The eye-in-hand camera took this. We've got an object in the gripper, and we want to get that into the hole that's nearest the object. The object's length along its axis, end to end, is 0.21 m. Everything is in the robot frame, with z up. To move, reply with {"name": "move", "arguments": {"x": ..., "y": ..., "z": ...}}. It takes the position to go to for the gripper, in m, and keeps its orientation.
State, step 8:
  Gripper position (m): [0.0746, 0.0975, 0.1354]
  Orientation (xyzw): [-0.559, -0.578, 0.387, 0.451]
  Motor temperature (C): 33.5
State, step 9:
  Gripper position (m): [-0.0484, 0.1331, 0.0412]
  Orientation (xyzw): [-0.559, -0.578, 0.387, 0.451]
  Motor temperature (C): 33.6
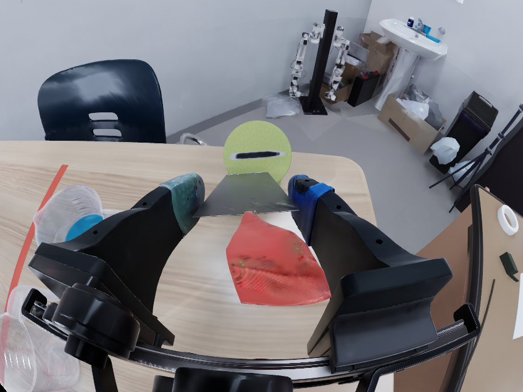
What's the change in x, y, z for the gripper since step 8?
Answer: [-0.1230, 0.0356, -0.0942]
